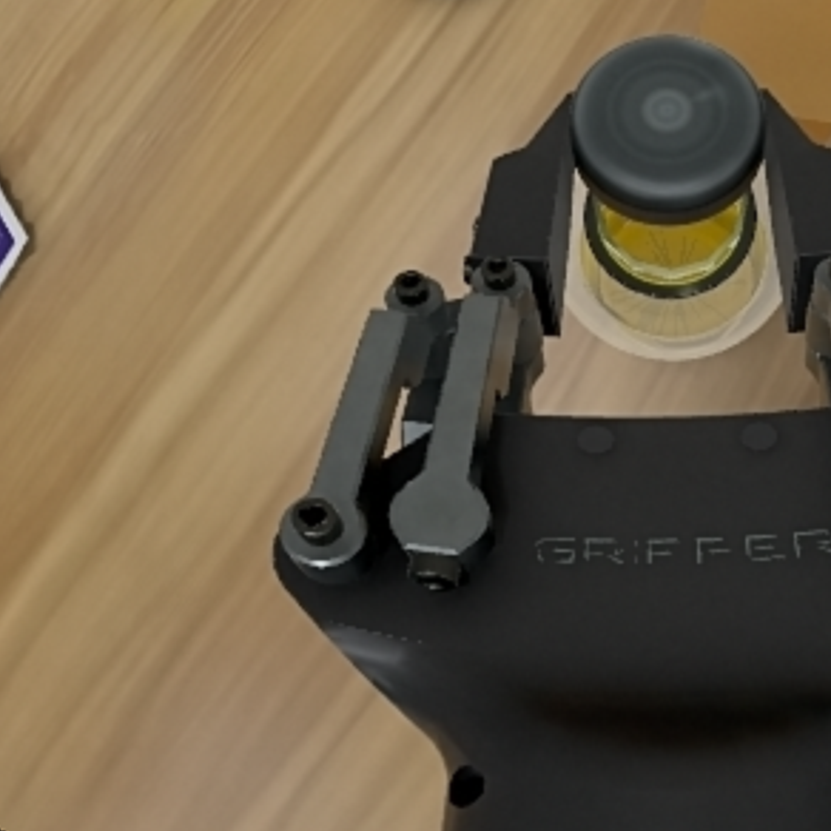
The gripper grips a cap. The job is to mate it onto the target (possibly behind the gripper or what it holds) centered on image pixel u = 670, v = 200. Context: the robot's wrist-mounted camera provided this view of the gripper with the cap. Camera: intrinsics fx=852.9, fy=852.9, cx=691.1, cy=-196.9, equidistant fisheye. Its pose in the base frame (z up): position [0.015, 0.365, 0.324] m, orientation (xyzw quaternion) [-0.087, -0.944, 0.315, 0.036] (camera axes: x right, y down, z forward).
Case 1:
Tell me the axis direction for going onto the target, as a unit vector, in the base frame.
[0.00, 0.00, -1.00]

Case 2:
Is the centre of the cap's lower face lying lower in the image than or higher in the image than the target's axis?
higher

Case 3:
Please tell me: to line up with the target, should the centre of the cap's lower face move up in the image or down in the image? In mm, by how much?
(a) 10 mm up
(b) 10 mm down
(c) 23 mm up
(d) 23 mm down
b

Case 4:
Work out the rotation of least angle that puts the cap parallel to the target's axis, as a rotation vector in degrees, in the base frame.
[-11, 2, 0]

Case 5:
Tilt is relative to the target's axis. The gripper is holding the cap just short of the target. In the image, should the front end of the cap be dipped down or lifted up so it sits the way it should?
up

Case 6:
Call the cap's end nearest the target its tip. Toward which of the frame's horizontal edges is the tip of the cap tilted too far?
Toward the bottom edge
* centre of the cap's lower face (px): x=668, y=138
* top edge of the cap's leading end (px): x=669, y=57
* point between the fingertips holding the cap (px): x=668, y=99
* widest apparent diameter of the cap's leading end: 193 px
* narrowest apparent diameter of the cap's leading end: 169 px
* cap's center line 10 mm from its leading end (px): x=667, y=117
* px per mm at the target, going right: 4.4
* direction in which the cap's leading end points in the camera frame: [-0.01, 0.75, 0.66]
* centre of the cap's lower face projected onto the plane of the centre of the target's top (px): x=669, y=158
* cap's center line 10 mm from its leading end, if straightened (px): x=667, y=126
